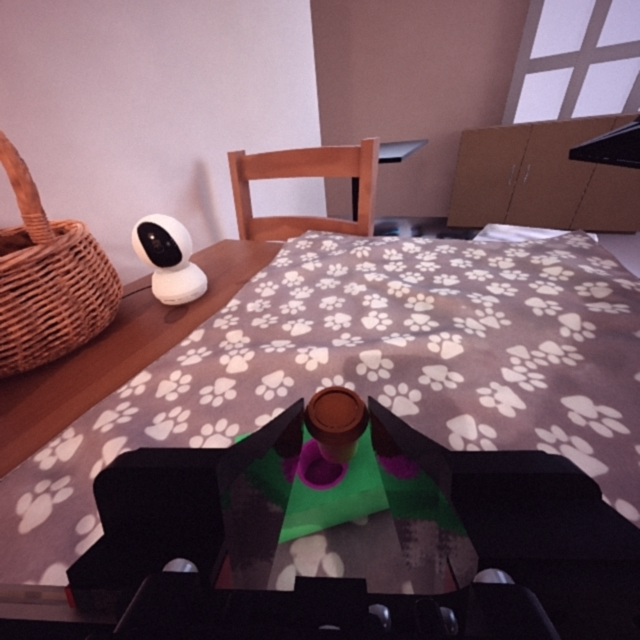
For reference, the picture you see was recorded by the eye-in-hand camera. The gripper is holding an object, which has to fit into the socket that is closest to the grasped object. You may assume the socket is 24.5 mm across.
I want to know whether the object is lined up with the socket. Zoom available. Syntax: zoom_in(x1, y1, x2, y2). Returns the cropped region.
zoom_in(250, 370, 390, 510)
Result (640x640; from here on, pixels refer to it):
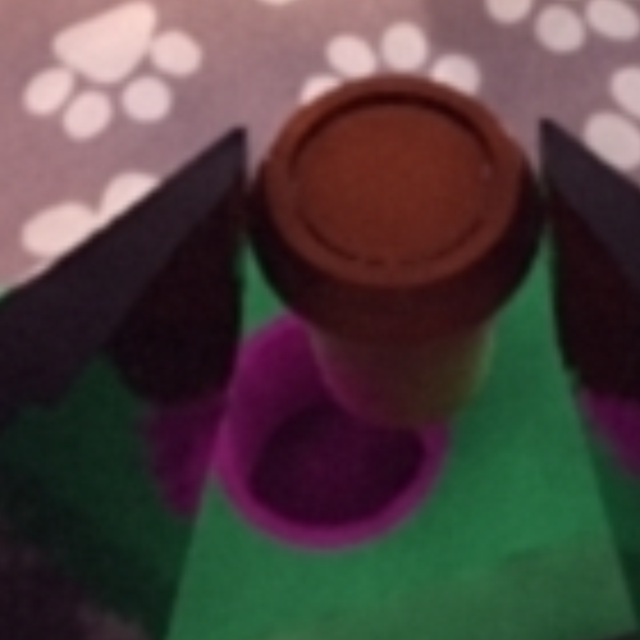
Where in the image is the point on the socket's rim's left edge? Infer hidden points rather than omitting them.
(225, 432)
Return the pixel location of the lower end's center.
(403, 351)
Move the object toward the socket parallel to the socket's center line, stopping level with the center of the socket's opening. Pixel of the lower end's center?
(407, 387)
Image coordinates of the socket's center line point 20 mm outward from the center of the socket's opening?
(311, 321)
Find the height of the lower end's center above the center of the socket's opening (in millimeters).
7.9 mm
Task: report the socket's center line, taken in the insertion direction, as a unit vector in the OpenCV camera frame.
[0.10, 0.81, 0.57]
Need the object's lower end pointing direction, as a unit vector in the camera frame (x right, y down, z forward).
[0.08, 0.83, 0.55]
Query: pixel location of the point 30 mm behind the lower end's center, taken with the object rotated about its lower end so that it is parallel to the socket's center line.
(387, 191)
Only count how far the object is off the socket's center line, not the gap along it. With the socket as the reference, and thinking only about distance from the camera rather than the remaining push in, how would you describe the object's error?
Further from the camera than the target
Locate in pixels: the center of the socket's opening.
(328, 415)
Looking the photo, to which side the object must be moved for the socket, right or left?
Left
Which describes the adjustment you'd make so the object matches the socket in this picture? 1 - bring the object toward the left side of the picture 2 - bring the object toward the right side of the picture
1
